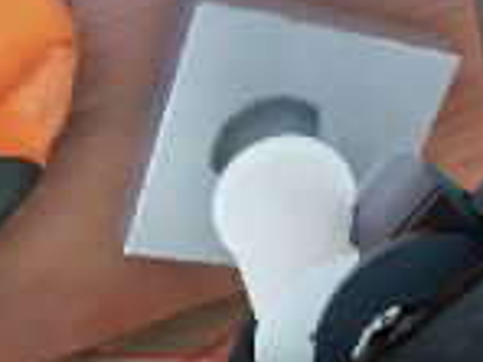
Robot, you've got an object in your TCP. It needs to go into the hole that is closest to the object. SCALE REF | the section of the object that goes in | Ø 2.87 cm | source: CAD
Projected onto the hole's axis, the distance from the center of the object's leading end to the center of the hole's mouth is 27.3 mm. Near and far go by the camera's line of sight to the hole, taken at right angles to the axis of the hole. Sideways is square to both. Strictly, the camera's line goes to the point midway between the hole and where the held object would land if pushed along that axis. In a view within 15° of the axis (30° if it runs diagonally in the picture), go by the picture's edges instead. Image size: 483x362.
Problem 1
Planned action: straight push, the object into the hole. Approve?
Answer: No. Tilt the object's back end 7.3° farther from the camera, pivoting on its leading end. Shift the object 3 mm right and 7 mm farther from the camera. Then push it straight in.
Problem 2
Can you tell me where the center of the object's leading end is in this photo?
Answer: (283, 200)
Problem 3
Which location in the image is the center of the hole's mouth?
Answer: (273, 154)
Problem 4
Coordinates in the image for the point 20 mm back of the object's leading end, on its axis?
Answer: (306, 248)
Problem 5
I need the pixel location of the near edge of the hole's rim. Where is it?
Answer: (246, 105)
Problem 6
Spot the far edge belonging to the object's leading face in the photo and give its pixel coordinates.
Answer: (312, 253)
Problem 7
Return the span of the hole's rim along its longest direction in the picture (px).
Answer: 130
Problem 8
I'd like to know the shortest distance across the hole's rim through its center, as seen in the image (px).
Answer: 109
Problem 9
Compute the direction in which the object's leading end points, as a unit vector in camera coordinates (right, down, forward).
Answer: [-0.21, -0.40, 0.89]
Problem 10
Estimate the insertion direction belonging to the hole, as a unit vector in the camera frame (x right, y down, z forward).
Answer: [-0.27, -0.48, 0.83]
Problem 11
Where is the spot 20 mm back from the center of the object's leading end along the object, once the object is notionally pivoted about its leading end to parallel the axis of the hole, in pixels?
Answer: (314, 257)
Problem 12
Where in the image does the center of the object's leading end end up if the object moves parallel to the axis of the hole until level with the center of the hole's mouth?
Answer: (249, 137)
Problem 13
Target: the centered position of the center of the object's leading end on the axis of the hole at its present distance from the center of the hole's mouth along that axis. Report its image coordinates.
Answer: (309, 218)
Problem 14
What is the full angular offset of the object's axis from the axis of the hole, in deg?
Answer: 7.3
